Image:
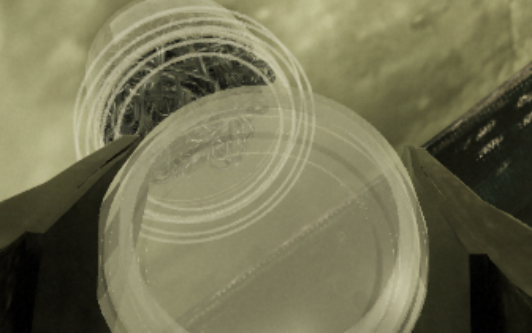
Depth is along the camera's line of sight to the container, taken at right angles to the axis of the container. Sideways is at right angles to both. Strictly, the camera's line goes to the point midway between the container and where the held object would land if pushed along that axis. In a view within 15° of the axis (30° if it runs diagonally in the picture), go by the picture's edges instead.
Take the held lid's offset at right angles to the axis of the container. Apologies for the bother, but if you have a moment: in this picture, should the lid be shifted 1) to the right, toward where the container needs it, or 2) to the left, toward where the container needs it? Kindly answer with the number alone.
2
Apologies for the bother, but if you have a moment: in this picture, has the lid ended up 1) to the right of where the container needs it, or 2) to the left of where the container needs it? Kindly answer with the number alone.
1
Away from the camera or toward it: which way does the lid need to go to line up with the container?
toward
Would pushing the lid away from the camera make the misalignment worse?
Yes
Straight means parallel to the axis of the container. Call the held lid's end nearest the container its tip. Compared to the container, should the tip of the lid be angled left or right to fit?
Left.
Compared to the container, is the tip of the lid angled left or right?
Right.
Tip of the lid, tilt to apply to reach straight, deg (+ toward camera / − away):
12°
